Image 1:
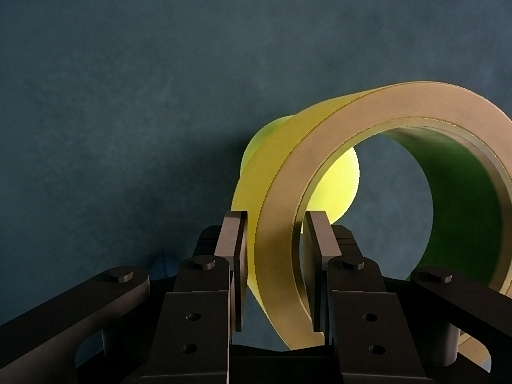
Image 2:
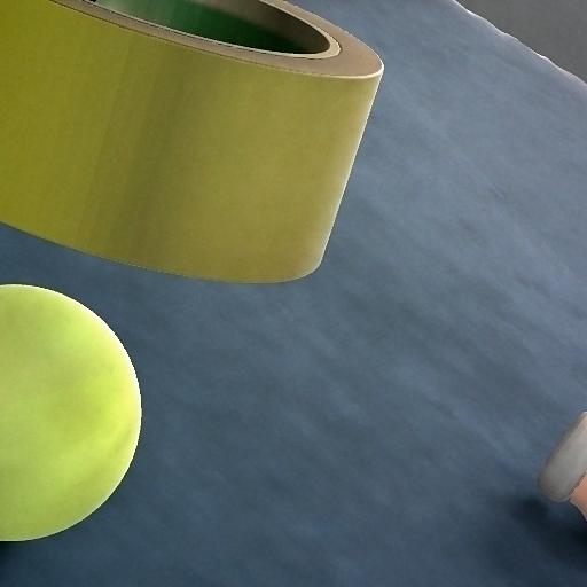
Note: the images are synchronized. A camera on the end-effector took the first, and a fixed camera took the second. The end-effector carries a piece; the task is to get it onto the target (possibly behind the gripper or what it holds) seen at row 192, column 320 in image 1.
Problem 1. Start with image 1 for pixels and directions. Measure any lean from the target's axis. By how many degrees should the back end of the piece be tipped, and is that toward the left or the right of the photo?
3°, toward the right.
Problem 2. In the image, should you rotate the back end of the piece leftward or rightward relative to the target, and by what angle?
Rightward, 3°
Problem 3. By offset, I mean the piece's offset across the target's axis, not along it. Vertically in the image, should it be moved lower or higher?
Lower
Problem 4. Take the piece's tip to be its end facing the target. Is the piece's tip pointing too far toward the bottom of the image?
Yes
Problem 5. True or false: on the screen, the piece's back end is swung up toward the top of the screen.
True
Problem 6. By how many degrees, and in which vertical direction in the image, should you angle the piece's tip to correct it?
12° up
